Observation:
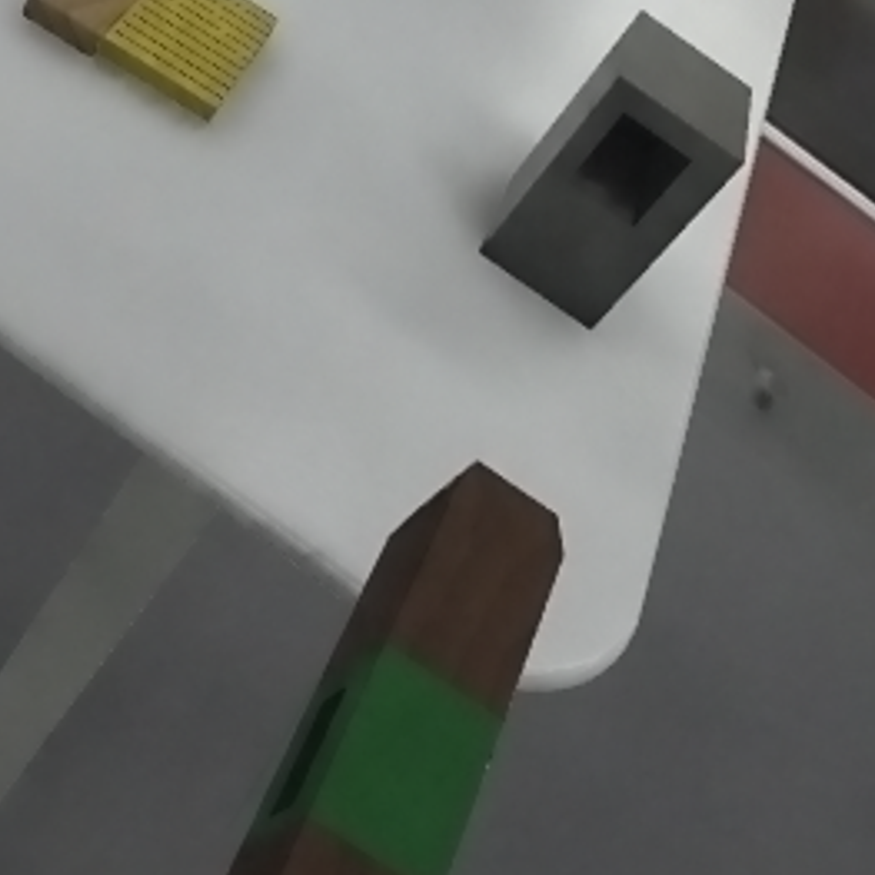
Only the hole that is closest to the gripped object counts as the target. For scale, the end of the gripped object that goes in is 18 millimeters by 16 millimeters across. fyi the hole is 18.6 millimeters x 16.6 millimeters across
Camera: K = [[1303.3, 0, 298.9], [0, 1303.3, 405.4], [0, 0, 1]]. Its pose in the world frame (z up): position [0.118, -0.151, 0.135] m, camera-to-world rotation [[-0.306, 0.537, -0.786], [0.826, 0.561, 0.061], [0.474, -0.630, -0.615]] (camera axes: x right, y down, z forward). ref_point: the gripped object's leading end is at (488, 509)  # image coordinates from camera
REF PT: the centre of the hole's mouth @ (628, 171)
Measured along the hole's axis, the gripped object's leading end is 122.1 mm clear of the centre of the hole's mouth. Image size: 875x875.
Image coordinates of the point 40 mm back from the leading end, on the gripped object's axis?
(373, 782)

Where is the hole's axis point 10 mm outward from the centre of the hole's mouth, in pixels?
(623, 191)

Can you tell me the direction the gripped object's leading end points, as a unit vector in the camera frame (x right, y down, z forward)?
[0.40, -0.69, 0.61]

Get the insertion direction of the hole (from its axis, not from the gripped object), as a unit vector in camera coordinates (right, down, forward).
[0.31, -0.54, 0.79]

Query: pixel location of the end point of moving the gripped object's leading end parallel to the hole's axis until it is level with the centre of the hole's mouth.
(605, 144)

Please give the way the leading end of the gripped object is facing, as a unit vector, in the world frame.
[-0.97, -0.02, 0.25]

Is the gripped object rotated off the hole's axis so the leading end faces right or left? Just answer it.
Right

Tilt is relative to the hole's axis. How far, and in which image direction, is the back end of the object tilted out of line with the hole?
4° to the left

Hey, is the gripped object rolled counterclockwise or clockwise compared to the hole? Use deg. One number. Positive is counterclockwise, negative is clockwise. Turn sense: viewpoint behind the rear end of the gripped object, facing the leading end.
-2

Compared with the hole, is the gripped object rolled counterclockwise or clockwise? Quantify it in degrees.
Clockwise, 2°

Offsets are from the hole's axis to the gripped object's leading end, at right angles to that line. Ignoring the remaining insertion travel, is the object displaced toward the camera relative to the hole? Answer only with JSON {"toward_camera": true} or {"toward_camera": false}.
{"toward_camera": true}

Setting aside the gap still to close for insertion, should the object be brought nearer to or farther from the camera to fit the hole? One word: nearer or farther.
farther

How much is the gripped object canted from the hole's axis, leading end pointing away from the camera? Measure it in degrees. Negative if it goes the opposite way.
-14

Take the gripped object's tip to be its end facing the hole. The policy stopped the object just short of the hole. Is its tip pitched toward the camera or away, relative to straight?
Its tip is pitched toward the camera.

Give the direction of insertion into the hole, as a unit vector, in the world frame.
[-1.00, 0.00, 0.00]

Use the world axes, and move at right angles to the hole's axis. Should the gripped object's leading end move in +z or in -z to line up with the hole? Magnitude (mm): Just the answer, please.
-z, 2 mm

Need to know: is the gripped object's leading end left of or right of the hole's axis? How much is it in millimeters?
Left, 6 mm

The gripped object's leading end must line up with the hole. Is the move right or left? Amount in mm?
Right, 6 mm
